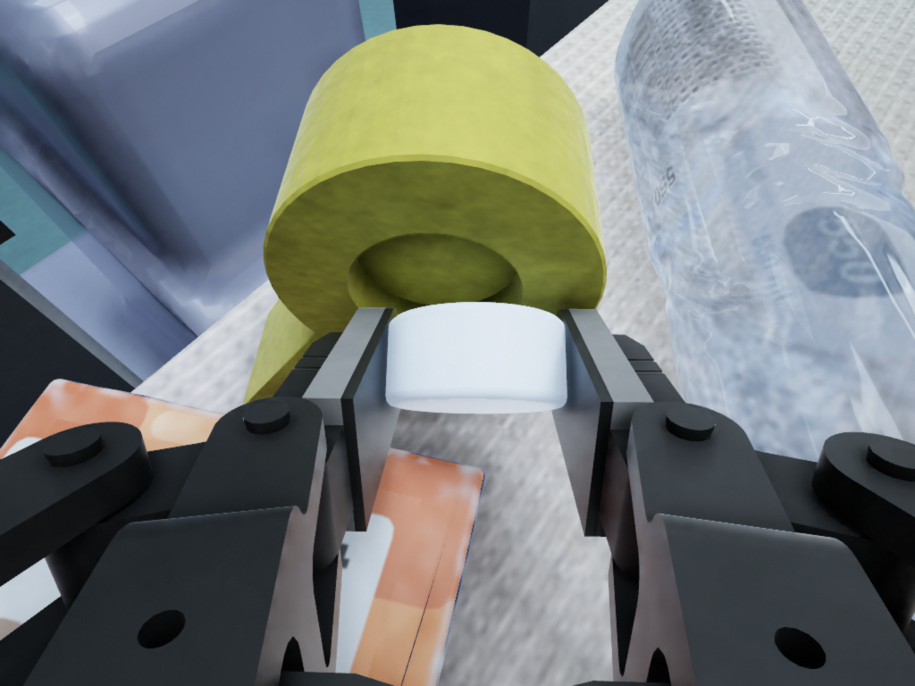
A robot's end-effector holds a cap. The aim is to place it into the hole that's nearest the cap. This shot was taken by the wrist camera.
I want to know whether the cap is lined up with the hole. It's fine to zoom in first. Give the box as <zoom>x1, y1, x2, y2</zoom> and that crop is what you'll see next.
<zoom>250, 100, 720, 570</zoom>
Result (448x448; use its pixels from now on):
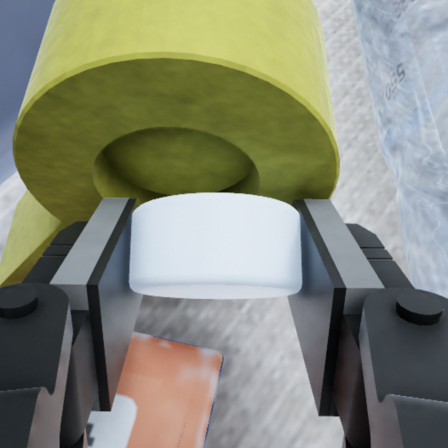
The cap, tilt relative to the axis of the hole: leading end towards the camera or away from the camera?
towards
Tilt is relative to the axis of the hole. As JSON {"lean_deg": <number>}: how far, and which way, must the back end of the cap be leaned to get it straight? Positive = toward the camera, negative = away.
{"lean_deg": 19}
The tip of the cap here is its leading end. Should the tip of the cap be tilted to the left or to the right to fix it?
The tip should be tilted to the right.
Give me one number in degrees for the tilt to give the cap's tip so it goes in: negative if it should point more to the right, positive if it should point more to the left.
-3°
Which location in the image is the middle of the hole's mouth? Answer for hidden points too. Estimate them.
[176, 184]
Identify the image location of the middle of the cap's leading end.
[215, 214]
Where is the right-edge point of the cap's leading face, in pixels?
[298, 215]
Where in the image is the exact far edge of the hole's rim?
[176, 228]
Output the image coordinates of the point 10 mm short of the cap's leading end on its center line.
[215, 266]
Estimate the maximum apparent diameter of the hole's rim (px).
168 px
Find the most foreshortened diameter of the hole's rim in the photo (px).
101 px
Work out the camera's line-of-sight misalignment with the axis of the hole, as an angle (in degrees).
54°
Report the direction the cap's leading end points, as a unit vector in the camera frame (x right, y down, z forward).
[0.01, -0.98, 0.21]
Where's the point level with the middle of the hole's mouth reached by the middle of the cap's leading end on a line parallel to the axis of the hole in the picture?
[216, 187]
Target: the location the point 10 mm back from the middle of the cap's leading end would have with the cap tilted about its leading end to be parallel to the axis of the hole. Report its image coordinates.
[213, 260]
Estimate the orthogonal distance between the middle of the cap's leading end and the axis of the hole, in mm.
8 mm
